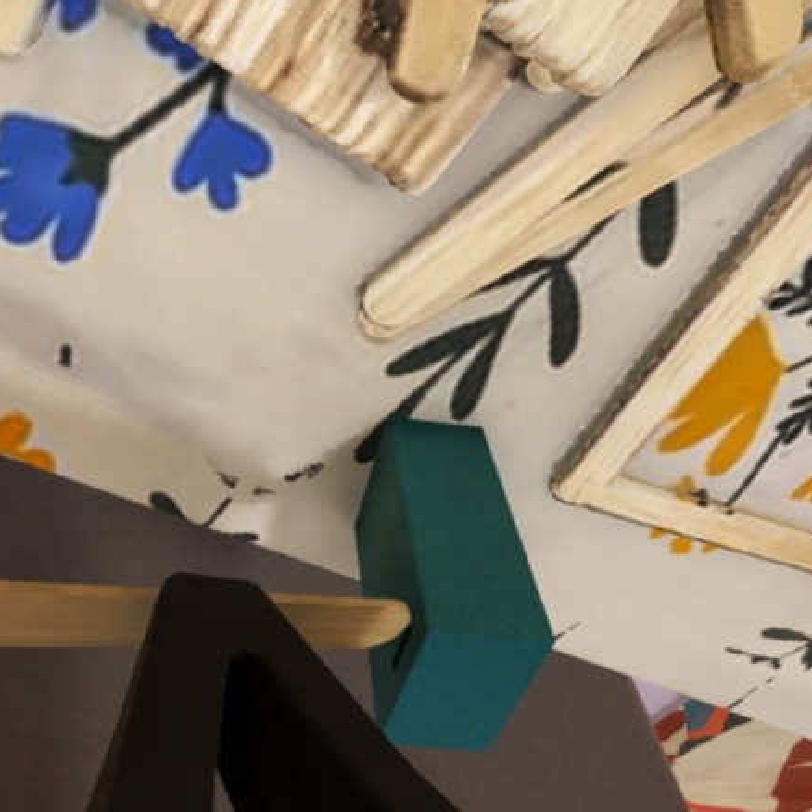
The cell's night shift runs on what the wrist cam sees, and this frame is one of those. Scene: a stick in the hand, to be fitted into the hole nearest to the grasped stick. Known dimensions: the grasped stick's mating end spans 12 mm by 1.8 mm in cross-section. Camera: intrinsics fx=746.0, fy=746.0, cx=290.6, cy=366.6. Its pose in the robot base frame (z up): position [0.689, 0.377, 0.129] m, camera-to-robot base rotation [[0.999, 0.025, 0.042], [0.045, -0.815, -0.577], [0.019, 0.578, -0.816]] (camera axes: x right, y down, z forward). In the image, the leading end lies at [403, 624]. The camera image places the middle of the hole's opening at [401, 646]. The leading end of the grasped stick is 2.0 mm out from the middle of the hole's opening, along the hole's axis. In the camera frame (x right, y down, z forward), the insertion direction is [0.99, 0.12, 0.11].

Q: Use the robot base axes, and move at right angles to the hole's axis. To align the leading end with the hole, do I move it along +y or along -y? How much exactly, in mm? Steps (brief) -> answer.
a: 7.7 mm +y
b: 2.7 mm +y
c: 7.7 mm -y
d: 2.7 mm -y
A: Move down in the image ≈ 3.7 mm, along [-0.07, -0.58, 0.81]
Move farther from the camera ≈ 7.0 mm, along [-0.10, -0.80, -0.59]
y: 3.7 × -0.58 + 7.0 × -0.8 = -7.7 mm
So: c
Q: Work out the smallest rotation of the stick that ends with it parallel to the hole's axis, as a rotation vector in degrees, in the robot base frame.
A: [-2, -17, 18]
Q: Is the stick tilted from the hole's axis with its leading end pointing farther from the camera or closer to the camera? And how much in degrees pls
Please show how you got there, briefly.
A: If it were straight, the stick would be seen about 74° from end-on
It's seen about 49° from end-on
Its rear end leans 74 - 49 = 25° closer to the camera, so its leading end points farther from the camera
So: Farther, 25°
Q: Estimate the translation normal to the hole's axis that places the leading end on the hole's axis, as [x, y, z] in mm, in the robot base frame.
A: [-0.9, -7.8, -1.2]
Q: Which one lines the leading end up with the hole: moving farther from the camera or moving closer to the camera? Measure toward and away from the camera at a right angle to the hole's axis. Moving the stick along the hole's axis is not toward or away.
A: Farther
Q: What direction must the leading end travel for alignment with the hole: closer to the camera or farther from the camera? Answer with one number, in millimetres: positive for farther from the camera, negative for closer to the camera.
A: 7.0
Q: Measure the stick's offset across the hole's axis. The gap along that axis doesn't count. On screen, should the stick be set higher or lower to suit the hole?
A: lower
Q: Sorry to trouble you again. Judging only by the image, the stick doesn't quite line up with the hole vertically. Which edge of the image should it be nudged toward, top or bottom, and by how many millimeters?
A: Bottom, 3.7 mm
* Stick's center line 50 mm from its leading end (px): [129, 618]
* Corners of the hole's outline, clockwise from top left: [409, 619], [411, 631], [394, 672], [392, 660]
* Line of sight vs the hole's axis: 74°
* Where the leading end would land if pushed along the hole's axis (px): [413, 625]
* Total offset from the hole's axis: 7.9 mm
